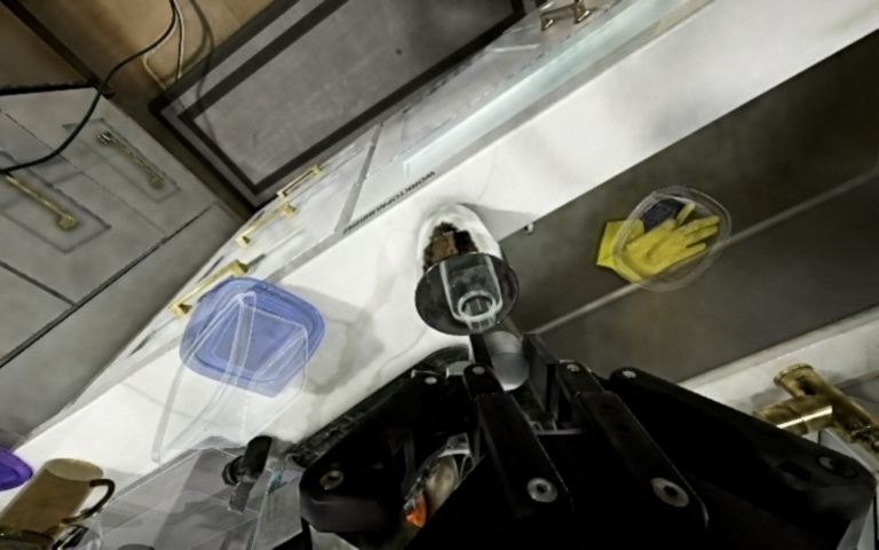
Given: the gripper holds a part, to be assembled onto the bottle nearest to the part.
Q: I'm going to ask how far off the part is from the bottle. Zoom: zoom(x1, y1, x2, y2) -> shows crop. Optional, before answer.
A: zoom(450, 280, 570, 400)
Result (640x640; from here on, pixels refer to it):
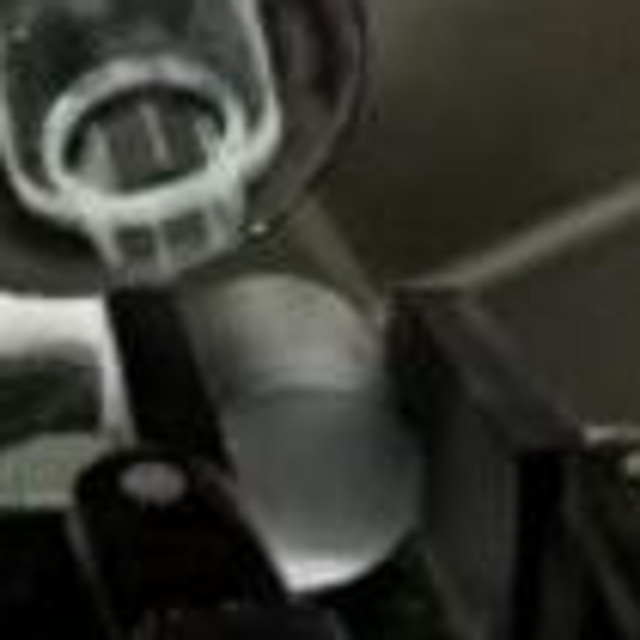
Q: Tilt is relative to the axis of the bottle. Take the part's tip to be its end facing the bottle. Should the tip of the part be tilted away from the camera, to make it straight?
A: No
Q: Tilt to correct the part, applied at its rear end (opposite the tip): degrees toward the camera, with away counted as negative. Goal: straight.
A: -14°
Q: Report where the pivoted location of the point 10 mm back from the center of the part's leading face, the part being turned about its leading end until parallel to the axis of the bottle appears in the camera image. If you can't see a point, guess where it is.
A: [286, 451]
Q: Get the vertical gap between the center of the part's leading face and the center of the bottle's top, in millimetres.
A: 22.8
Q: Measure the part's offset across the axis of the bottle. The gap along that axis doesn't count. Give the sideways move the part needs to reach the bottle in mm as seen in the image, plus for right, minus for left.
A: -4.9 mm
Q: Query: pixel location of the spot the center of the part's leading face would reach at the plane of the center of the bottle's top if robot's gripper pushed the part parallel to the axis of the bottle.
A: [212, 219]
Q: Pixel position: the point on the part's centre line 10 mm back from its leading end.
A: [281, 432]
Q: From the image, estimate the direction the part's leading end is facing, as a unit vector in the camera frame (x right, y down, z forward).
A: [-0.02, -0.35, 0.94]
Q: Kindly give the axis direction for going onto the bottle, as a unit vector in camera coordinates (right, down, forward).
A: [-0.09, -0.56, 0.82]
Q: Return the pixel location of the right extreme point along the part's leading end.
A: [373, 342]
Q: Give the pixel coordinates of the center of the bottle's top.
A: [166, 220]
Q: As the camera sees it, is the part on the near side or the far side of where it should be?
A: the far side
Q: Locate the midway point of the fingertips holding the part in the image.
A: [270, 371]
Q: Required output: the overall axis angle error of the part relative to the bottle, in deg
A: 14
